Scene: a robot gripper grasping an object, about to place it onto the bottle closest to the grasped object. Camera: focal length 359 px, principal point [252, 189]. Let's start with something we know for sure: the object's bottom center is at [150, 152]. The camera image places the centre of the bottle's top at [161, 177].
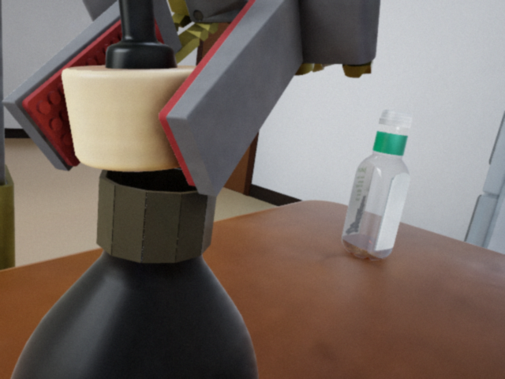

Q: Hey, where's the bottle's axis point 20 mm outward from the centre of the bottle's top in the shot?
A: [167, 104]
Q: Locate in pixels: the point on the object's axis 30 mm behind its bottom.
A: [139, 33]
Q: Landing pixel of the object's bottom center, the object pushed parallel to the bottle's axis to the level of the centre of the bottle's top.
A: [148, 174]
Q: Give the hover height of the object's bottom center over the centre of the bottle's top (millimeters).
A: 6.5 mm
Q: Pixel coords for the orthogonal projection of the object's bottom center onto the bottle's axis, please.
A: [163, 154]
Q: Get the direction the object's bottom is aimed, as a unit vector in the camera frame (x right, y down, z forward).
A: [-0.01, 0.93, 0.36]
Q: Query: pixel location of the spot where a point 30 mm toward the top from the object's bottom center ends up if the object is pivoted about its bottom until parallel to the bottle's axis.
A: [159, 36]
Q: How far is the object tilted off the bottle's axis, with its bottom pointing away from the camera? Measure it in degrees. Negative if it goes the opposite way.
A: 6
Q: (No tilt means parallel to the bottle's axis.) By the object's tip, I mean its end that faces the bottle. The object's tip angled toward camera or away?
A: away
